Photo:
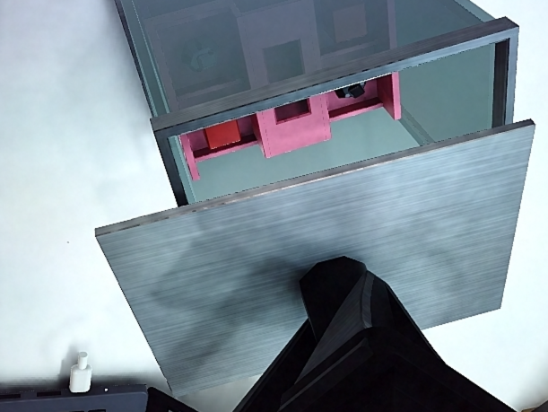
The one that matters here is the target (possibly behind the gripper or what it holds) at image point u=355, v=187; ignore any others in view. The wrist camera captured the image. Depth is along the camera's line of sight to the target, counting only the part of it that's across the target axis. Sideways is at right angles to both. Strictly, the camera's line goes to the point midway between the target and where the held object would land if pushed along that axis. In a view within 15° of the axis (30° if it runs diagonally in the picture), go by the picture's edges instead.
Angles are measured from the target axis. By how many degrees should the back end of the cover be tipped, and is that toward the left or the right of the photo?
7°, toward the right.
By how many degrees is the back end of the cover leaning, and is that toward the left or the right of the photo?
7°, toward the left.
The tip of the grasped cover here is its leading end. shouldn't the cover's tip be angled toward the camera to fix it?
no
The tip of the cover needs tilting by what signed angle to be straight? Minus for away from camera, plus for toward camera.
-6°
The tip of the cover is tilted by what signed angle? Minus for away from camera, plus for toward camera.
+6°
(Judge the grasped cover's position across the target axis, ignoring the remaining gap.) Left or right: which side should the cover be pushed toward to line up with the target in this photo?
right
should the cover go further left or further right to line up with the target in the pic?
further right
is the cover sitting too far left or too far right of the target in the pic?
too far left
